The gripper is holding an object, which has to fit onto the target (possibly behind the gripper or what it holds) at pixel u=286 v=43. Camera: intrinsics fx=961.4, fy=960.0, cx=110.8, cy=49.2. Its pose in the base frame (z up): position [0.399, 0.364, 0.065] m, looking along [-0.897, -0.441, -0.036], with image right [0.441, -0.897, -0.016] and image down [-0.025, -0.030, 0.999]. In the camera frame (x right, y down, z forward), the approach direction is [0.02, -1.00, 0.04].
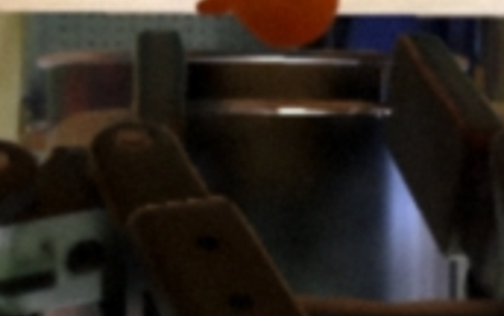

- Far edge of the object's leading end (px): (249, 67)
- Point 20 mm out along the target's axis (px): (285, 131)
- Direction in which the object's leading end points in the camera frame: [0.01, -1.00, 0.06]
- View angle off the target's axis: 87°
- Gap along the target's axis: 4 mm
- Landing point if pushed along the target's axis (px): (246, 42)
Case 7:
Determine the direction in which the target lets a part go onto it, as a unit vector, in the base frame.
[0.00, 0.00, -1.00]
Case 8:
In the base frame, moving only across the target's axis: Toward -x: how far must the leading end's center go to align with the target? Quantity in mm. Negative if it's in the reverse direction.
-5
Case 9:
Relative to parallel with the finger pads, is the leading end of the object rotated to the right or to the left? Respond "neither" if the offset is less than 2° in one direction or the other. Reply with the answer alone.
neither
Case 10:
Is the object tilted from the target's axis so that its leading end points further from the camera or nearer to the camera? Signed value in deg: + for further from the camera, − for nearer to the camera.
+1
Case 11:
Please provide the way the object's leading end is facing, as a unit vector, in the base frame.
[-0.02, 0.00, -1.00]
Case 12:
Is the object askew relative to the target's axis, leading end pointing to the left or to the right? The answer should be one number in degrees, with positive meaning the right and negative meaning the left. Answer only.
-1
